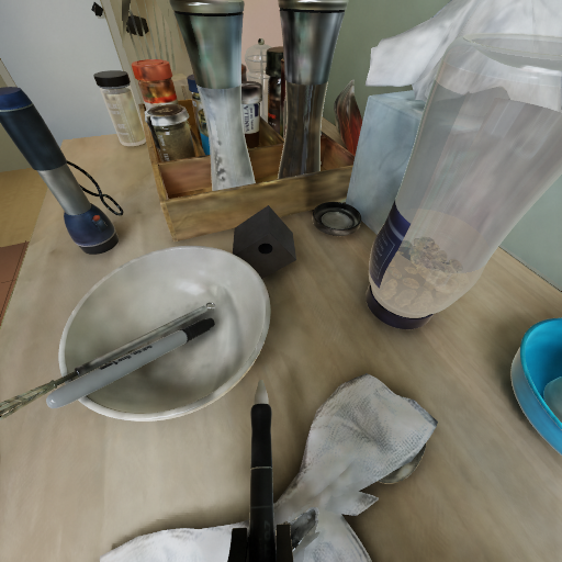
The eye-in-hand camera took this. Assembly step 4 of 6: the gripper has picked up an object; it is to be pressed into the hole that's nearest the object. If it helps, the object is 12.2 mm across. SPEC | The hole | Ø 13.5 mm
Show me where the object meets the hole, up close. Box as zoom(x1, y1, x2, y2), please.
zoom(140, 210, 430, 500)
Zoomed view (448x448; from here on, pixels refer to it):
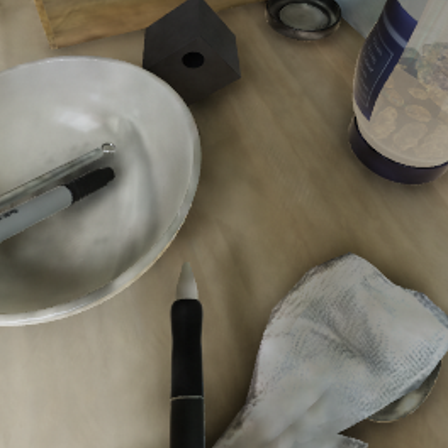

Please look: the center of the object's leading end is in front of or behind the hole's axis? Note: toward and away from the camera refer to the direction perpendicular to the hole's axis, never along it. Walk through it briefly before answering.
Leading end at (186, 263), hole at (193, 60)
Gap along the axis ≈ 125.4 mm
Pushed straight in, it lands at (183, 56)
Its miss has a component of 3.5 px toward the viewer
Scale that way ≈ 1.24 px/mm
Offset = 3.5 / 1.24 = 2.8 mm
Answer: in front
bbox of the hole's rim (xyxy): [182, 51, 204, 68]
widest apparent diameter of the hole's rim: 22 px
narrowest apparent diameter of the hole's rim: 17 px
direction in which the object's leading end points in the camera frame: [-0.05, -0.75, 0.66]
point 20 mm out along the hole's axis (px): (194, 83)
